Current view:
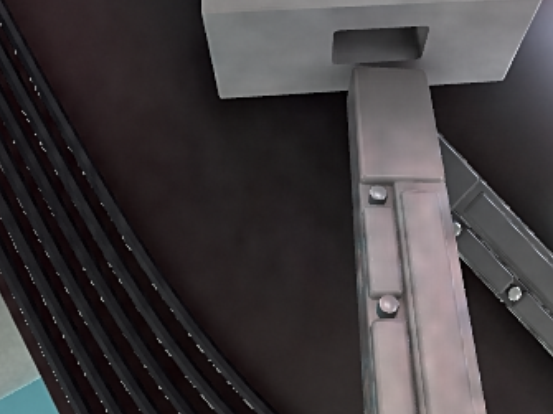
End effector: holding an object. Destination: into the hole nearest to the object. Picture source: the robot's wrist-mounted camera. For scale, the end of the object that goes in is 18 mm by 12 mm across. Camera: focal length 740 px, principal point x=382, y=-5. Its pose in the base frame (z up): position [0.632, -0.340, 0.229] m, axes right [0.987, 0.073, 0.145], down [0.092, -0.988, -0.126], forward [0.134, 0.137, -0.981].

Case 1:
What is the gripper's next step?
Tilt the object's tail end 18.0° away from the viewer, pivoting on its leading end. Turn it 4.9° anticlockwise, as seen from its tail end. Move the object 13.1 mm toward the viewer. Then slide it straight in.
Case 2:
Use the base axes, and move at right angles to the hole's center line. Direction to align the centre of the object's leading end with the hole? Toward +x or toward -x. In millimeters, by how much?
-x, 3.3 mm
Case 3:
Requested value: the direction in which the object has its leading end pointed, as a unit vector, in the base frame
[-0.03, 0.72, -0.70]
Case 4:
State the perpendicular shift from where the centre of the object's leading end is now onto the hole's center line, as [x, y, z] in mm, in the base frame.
[-3.3, 5.4, 11.5]
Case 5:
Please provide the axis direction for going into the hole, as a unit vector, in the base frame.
[-0.12, 0.89, -0.45]
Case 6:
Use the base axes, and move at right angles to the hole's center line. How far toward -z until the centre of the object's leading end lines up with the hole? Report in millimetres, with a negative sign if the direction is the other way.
-11.5
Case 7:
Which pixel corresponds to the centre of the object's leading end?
x=385, y=83
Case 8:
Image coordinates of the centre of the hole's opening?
x=379, y=45
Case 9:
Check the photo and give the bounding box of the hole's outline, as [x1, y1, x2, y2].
[331, 25, 430, 64]
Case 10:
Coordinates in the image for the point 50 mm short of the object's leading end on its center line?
x=408, y=273
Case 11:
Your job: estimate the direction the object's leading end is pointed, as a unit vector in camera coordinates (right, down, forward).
[-0.08, -0.62, 0.78]
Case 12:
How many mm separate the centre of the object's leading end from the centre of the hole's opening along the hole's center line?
3.3 mm
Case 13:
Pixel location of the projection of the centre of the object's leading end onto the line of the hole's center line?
x=380, y=58
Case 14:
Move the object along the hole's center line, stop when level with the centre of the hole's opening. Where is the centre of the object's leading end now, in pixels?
x=384, y=71
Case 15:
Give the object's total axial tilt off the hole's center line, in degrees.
18.0°
